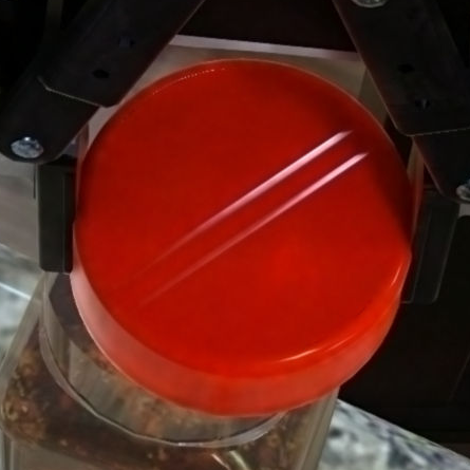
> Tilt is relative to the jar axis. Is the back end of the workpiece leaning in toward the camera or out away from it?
toward
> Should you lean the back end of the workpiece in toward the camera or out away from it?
away
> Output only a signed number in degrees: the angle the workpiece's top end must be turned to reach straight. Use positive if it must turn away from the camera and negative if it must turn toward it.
3
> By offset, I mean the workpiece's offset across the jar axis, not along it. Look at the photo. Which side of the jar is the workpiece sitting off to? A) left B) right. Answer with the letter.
B
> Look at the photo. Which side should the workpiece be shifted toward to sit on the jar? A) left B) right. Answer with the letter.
A
